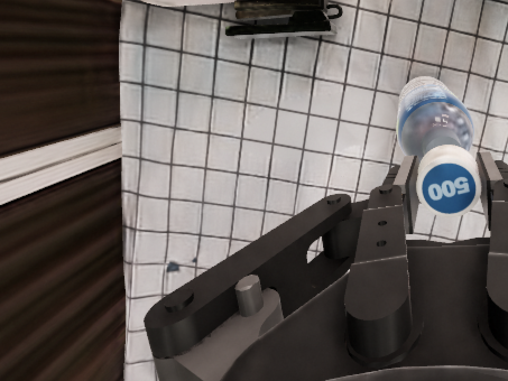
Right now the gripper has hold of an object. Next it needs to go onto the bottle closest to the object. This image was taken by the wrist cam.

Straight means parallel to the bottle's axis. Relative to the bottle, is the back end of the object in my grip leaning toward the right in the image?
No
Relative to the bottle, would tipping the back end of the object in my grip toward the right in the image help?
Yes
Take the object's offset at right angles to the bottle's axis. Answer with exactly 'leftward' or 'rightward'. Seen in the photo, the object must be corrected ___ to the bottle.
rightward
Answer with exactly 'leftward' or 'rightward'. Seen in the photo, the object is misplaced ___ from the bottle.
leftward
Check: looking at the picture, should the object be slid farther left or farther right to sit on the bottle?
Farther right
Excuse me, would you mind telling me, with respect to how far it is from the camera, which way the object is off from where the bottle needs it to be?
Too near the camera
